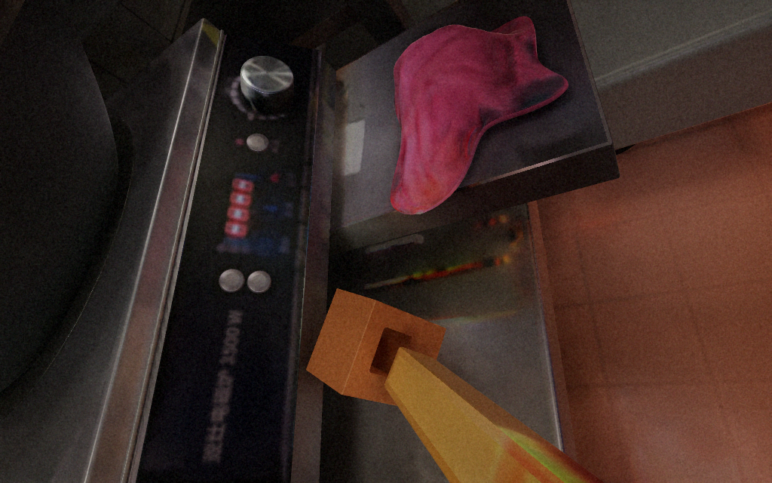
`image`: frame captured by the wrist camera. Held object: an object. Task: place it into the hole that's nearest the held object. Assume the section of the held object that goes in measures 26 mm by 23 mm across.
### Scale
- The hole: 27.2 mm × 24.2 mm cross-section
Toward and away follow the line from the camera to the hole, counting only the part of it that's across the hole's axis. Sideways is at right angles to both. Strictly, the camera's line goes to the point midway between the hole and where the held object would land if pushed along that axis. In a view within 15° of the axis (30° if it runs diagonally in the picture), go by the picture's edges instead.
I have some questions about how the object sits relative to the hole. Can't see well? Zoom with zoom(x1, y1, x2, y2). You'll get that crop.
zoom(340, 210, 610, 480)
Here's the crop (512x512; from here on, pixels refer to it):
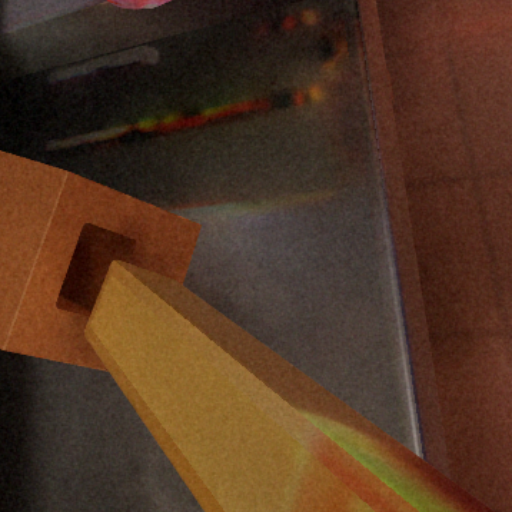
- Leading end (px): (129,306)
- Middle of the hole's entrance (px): (97,272)
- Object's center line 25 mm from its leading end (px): (158,336)
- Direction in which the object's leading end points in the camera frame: [-0.27, -0.01, 0.96]
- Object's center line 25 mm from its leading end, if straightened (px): (187,335)
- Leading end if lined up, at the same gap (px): (122,284)
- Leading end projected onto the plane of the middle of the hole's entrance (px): (104,294)
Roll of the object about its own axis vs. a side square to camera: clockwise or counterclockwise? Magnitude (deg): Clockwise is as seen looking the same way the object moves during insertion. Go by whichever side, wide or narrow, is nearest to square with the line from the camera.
24 deg counterclockwise
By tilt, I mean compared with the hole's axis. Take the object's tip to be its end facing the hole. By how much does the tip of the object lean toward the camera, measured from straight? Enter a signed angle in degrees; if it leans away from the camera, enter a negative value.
-21°
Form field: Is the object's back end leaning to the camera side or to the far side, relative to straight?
The back end leans 21° to the camera side.
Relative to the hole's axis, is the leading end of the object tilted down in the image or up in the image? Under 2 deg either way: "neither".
Up
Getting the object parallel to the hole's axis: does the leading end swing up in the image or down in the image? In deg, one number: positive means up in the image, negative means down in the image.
-8
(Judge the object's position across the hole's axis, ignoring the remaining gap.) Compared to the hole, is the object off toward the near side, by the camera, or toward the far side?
Toward the far side, 6.2 mm.
